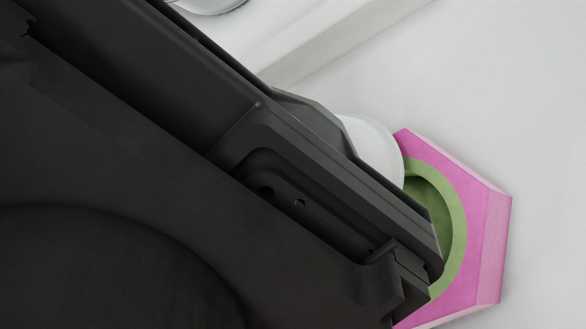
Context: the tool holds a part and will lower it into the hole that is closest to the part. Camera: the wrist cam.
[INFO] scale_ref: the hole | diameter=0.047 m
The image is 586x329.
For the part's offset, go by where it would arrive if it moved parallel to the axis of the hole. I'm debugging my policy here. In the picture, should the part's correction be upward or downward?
Downward
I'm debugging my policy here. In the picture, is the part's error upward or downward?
Upward
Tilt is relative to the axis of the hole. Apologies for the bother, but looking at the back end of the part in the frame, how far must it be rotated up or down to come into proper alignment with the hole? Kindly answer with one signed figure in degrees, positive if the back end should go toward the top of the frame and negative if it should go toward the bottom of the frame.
+4.0°
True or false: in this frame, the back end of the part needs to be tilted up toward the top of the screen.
True
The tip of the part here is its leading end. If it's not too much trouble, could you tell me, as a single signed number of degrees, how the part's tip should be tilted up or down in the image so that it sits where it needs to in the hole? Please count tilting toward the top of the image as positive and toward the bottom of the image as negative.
-4.0°
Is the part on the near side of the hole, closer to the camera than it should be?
No
